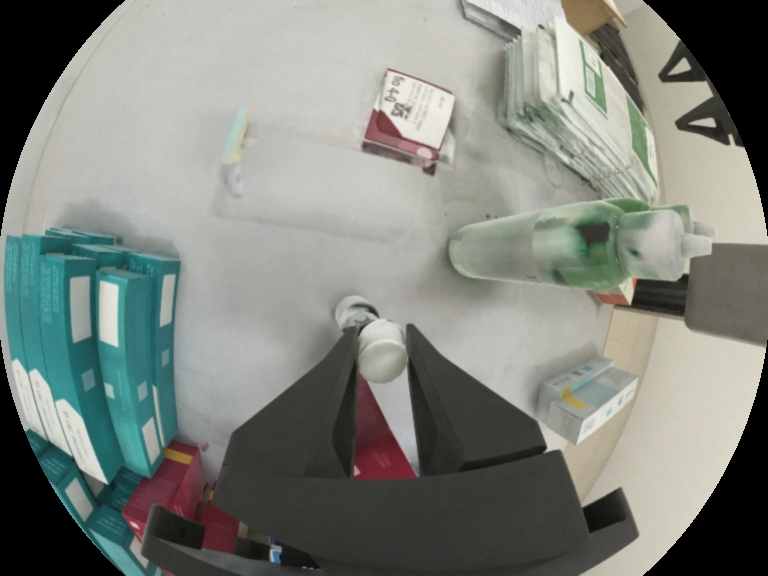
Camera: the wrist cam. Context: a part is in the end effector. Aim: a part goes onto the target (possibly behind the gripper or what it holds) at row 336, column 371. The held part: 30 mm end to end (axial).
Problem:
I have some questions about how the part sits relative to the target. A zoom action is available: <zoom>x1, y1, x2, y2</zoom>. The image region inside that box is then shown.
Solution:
<zoom>330, 290, 430, 390</zoom>
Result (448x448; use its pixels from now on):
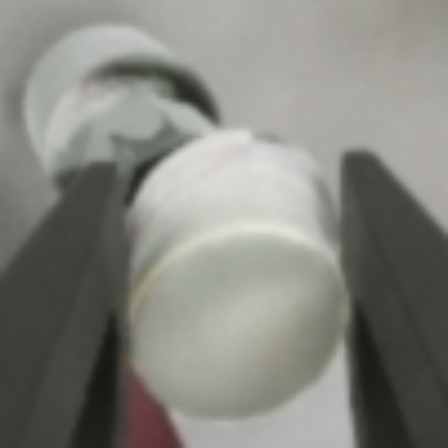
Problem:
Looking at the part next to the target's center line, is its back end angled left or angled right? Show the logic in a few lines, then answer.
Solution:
Leading end at [229, 224]
20 mm back along its center line: [234, 291]
If it were straight, that would be at [283, 284]
The difference has a component of 46.9 px left
At about 10.87 px/mm, that's 46.9 / 10.87 = 4.3 mm
Its back end leans asin(4.3 / 20) = 12° that way, so its leading end points right
=> Left
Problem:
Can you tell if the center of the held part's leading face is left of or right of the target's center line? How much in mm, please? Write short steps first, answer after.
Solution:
Leading end at [229, 224], target at [185, 207]
Gap along the axis ≈ 5.8 mm
Pushed straight on, it lands at [216, 210]
Its miss has a component of 31.2 px right
Scale that way ≈ 8.96 px/mm
Offset = 31.2 / 8.96 = 3.5 mm
=> Right, 3.5 mm
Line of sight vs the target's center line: 19 degrees
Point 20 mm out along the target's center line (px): [229, 262]
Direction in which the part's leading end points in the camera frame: [-0.03, -0.11, 0.99]
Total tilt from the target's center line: 13 degrees
